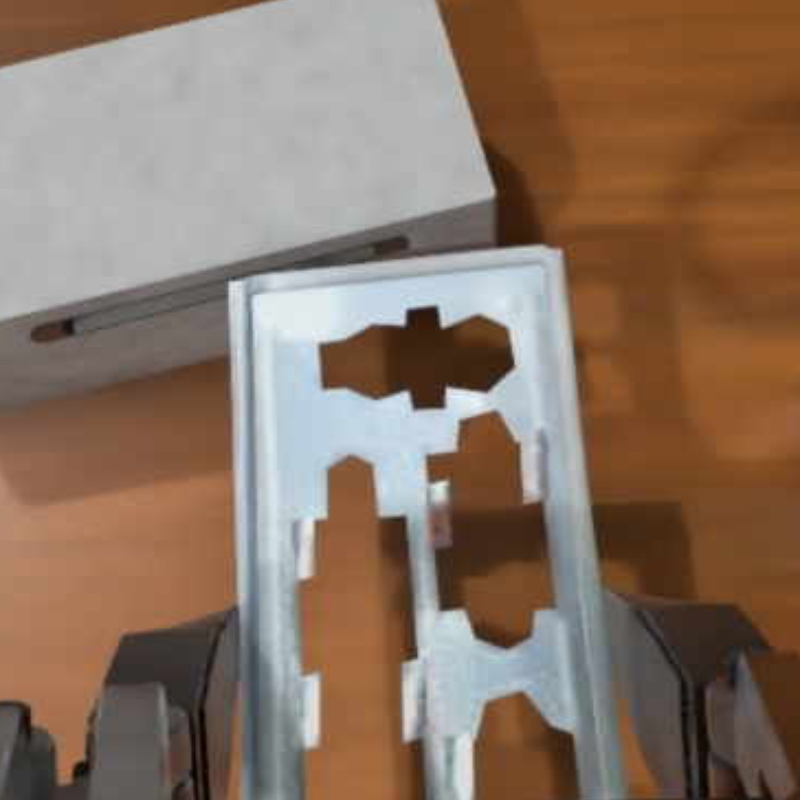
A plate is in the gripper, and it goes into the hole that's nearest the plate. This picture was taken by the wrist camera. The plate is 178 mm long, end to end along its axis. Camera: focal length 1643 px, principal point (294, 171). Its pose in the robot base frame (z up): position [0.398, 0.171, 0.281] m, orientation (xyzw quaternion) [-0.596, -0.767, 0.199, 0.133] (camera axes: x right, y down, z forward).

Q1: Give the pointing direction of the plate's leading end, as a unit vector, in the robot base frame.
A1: [-0.96, -0.29, -0.02]
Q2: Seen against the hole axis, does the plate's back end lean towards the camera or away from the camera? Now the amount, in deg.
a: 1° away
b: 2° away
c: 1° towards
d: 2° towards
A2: d
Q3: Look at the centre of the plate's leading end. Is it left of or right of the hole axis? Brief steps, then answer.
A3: Leading end at (393, 258), hole at (218, 288)
Gap along the axis ≈ 10.6 mm
Pushed straight in, it lands at (376, 197)
Its miss has a component of 174.9 px right
Scale that way ≈ 6.28 px/mm
Offset = 174.9 / 6.28 = 27.9 mm
So: Right
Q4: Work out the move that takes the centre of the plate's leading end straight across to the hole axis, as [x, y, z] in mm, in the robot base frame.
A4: [12.1, -23.5, -21.1]
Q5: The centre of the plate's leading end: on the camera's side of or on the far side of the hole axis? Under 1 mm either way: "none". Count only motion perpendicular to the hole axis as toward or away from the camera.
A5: Camera's side
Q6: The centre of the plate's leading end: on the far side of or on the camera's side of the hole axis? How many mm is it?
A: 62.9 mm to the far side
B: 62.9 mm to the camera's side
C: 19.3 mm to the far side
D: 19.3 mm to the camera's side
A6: D
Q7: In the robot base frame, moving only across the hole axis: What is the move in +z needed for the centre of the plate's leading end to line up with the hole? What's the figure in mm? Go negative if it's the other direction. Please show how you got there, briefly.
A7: Move right ≈ -27.9 mm, along [-0.46, 0.89, 0.07]
Move away from the camera ≈ 19.3 mm, along [-0.03, 0.06, -1.00]
z: -27.9 × 0.07 + 19.3 × -1.0 = -21.3 mm
So: -21.3
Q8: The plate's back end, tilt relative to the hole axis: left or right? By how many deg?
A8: Left, 10°
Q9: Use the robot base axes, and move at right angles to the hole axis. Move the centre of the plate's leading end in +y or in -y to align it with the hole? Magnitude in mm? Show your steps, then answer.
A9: Move right ≈ -27.9 mm, along [-0.46, 0.89, 0.07]
Move away from the camera ≈ 19.3 mm, along [-0.03, 0.06, -1.00]
y: -27.9 × 0.89 + 19.3 × 0.06 = -23.7 mm
So: -y, 23.7 mm
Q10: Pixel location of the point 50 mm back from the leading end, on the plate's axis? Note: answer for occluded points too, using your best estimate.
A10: (418, 588)
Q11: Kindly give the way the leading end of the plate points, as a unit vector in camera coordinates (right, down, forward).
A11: [-0.04, -0.88, 0.48]
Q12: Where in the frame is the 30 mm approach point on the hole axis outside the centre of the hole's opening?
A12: (255, 460)
